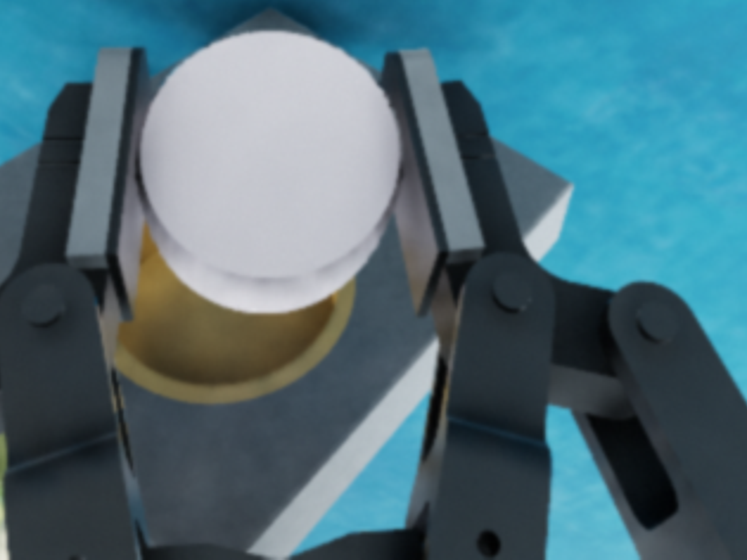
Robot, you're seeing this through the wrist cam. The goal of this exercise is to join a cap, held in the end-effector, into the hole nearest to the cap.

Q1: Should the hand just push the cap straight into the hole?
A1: Not yet. Tilt the cap's tail end 25° away from the camera, pivoting on its leading end. Move the cap 9 mm left and 12 mm away from the camera. Then slide it straight in.
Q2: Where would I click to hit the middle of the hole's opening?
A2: (223, 278)
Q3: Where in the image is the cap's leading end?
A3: (268, 188)
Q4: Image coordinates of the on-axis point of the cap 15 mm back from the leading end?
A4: (271, 159)
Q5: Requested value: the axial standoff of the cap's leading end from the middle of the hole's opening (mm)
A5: 39
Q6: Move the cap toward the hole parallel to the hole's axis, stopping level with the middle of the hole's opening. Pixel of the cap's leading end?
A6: (266, 325)
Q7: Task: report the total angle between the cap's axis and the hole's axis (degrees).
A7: 25
